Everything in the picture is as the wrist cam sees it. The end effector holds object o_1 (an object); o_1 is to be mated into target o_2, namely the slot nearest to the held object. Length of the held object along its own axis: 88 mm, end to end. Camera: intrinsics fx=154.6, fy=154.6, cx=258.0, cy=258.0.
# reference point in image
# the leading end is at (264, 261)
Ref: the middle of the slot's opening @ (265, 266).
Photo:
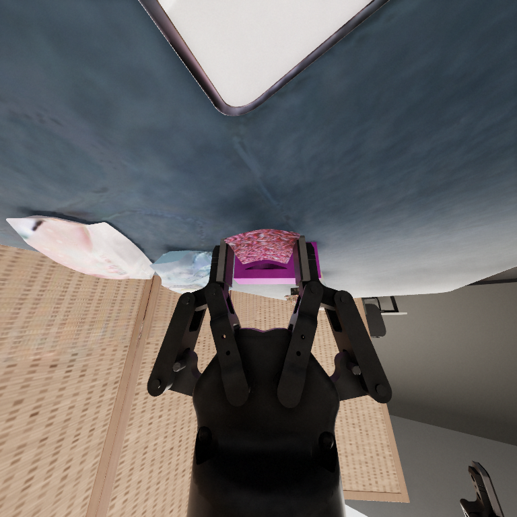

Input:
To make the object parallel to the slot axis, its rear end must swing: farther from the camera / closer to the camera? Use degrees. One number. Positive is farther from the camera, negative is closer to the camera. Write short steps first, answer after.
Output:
Leading end at (264, 261)
50 mm back along its center line: (263, 249)
If it were straight, that would be at (262, 244)
The difference has a component of 5.1 px closer to the camera
At about 0.94 px/mm, that's 5.1 / 0.94 = 5.4 mm
Its rear end leans asin(5.4 / 50) = 6° that way, so its leading end points farther from the camera
Answer: 6

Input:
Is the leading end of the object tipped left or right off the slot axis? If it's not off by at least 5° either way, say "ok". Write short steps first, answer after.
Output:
Leading end at (264, 261)
50 mm back along its center line: (263, 249)
If it were straight, that would be at (262, 244)
The difference has a component of 0.1 px right
At about 1.04 px/mm, that's 0.1 / 1.04 = 0.1 mm
Its rear end leans asin(0.1 / 50) = 0° that way
Answer: ok

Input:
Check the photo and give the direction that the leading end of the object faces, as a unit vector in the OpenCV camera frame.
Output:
[0.07, 0.26, 0.96]

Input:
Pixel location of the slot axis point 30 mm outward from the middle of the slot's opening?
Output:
(264, 258)

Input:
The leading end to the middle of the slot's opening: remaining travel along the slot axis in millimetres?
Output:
Can't tell exactly at this size: probably 6 to 29 mm. A closer look would settle it.

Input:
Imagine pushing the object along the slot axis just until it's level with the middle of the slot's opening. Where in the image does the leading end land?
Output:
(265, 266)

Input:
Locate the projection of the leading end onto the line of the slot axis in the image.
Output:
(265, 261)
